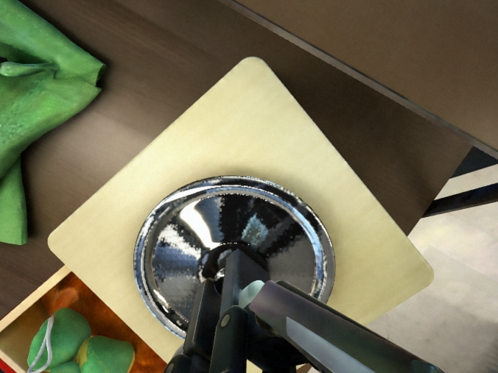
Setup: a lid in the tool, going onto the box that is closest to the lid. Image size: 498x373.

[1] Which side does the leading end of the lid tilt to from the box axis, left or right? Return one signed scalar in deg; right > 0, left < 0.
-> -2
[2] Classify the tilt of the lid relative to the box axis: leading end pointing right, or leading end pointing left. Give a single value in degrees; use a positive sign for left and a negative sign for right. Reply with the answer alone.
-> +2
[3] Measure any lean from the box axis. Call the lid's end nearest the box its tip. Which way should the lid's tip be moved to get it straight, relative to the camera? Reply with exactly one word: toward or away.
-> away
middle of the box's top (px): x=235, y=260
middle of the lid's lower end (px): x=234, y=269
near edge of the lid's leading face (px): x=252, y=175
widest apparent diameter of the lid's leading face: 200 px
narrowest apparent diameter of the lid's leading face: 174 px
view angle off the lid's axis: 35°
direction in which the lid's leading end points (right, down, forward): [0.02, -0.26, 0.96]
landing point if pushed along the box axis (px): x=235, y=260
